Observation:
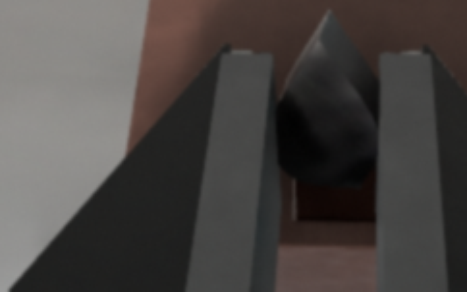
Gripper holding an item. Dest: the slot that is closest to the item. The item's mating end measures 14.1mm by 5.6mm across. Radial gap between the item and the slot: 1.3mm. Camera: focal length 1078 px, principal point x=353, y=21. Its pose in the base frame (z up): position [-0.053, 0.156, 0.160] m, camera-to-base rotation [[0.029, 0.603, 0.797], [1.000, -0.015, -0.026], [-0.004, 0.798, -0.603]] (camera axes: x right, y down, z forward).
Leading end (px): x=327, y=171
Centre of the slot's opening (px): x=352, y=195
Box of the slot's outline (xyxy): [292, 168, 413, 222]
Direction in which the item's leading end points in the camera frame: [-0.03, 0.76, 0.65]
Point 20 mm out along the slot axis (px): x=356, y=119
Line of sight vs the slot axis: 28 deg
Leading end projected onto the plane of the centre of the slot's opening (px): x=326, y=214

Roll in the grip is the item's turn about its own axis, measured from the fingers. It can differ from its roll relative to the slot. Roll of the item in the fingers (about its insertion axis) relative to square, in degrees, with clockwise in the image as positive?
11°

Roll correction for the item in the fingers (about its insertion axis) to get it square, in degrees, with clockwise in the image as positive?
-11°

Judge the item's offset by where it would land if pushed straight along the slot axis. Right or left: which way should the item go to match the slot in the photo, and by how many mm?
Right, 3.6 mm

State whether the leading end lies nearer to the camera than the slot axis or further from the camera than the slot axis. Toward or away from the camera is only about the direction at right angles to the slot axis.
Nearer

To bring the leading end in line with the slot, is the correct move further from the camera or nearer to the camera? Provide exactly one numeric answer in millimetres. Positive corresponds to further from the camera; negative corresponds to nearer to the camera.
3.1

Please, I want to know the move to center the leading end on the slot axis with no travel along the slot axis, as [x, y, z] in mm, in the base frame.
[0.2, 3.6, -3.0]

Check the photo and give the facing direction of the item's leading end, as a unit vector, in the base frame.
[0.97, -0.06, 0.22]

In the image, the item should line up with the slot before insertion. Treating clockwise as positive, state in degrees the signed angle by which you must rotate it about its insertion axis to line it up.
-12°

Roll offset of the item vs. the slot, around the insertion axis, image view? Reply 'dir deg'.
cw 12

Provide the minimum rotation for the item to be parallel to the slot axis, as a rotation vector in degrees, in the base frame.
[1, 12, 0]

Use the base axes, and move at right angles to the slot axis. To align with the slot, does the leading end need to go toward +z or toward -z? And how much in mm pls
-z, 3.0 mm

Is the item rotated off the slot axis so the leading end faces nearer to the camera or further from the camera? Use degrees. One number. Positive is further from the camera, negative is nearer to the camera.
-12
